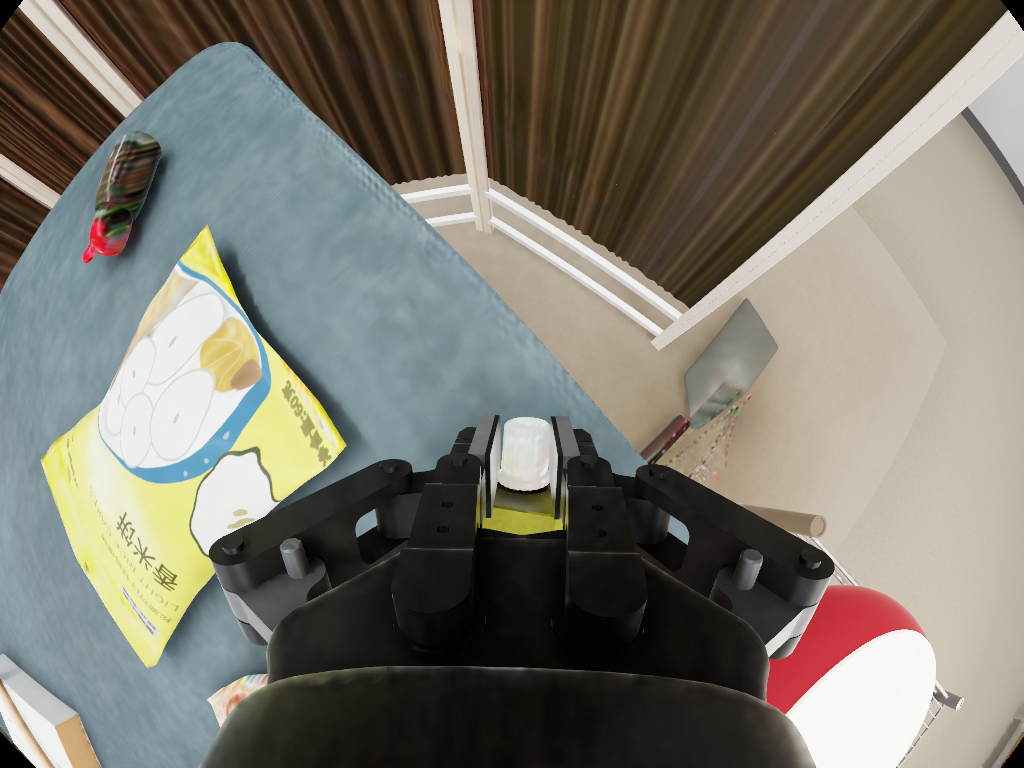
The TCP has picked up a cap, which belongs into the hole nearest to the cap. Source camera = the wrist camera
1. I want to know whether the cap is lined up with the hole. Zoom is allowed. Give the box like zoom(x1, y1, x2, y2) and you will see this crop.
zoom(440, 400, 590, 550)
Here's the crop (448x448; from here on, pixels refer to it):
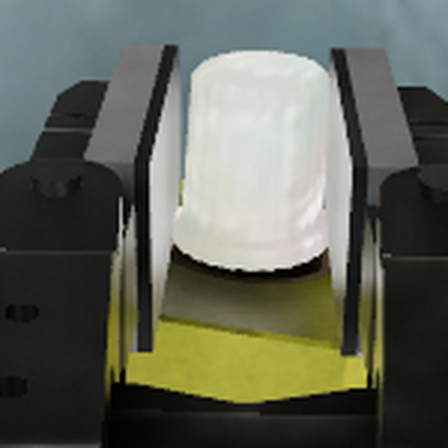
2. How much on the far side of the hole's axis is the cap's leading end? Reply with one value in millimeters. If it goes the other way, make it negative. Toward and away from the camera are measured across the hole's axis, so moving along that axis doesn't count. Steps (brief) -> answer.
Leading end at [251, 240], hole at [246, 249]
Gap along the axis ≈ 3.9 mm
Pushed straight in, it lands at [247, 269]
Its miss has a component of 20.3 px closer to the camera
Scale that way ≈ 2.69 px/mm
Offset = 20.3 / 2.69 = 7.5 mm
Final answer: -7.5
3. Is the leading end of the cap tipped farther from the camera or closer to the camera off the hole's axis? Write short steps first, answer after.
If it were straight, the cap would be seen about 71° from end-on
It's seen about 66° from end-on
Its tail end leans 71 - 66 = 5° closer to the camera, so its leading end points farther from the camera
Final answer: farther
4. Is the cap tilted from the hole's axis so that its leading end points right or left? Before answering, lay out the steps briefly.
Leading end at [251, 240]
20 mm back along its center line: [255, 87]
If it were straight, that would be at [271, 85]
The difference has a component of 15.6 px left
At about 8.33 px/mm, that's 15.6 / 8.33 = 1.9 mm
Its tail end leans asin(1.9 / 20) = 5° that way, so its leading end points right
Final answer: right
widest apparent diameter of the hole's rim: 164 px
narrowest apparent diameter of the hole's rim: 54 px
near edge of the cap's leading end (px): [247, 274]
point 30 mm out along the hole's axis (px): [274, 25]
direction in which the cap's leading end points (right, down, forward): [-0.02, 0.98, 0.19]
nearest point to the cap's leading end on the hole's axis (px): [249, 221]
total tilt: 7 deg
